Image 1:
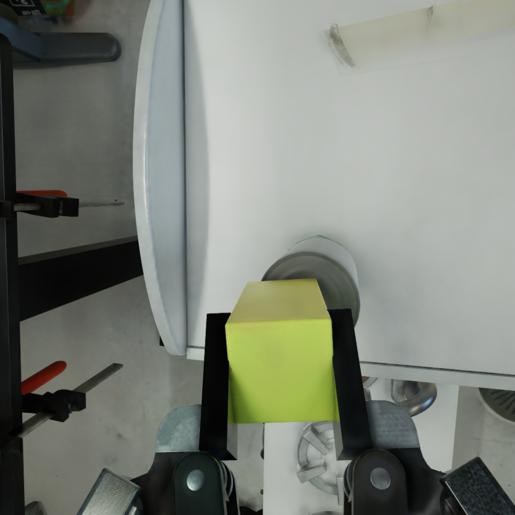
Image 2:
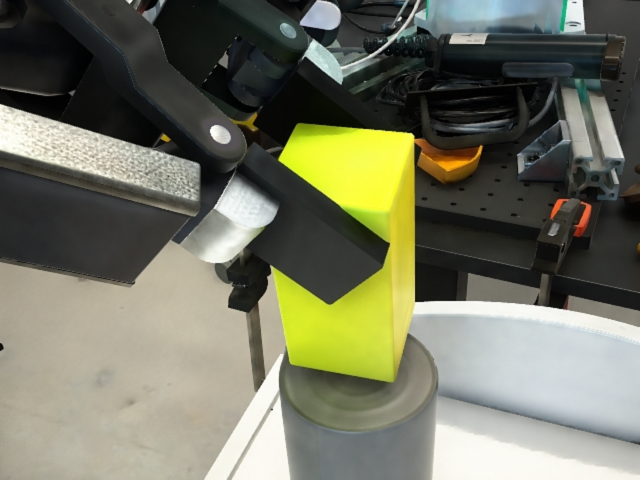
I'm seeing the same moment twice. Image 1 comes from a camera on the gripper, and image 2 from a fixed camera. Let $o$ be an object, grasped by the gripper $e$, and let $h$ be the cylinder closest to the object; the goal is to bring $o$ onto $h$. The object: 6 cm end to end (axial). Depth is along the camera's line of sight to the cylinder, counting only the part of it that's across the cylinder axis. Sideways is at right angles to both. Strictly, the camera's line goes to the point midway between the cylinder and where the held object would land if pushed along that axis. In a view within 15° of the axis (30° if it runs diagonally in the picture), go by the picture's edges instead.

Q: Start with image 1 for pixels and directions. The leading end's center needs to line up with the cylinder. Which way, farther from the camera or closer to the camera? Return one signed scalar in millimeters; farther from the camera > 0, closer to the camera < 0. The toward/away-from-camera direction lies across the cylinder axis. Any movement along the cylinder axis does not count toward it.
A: -6.8

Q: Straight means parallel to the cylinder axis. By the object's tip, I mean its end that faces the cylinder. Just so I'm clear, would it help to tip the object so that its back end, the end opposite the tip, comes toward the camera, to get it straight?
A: No

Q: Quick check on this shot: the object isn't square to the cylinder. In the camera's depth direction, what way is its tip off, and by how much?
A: Away from the camera, 4.0°

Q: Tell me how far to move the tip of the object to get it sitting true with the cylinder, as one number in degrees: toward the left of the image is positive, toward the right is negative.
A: -7.2°

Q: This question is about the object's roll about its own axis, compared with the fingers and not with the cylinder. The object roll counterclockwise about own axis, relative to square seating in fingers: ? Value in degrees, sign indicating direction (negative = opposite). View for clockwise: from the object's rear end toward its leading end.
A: 0.4

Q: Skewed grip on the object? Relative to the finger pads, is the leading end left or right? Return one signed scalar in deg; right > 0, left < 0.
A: 0.7
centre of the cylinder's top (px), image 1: (306, 304)
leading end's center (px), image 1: (283, 314)
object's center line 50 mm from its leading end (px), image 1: (281, 359)
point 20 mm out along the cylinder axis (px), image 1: (300, 318)
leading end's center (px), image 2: (354, 334)
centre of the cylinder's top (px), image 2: (355, 370)
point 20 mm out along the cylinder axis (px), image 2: (353, 315)
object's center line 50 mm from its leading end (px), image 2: (342, 197)
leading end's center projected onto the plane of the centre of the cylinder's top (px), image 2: (354, 346)
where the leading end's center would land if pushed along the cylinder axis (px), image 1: (284, 311)

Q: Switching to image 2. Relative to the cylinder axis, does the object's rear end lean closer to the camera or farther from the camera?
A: closer

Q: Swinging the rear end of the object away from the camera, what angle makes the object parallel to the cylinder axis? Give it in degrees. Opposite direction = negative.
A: 8.0
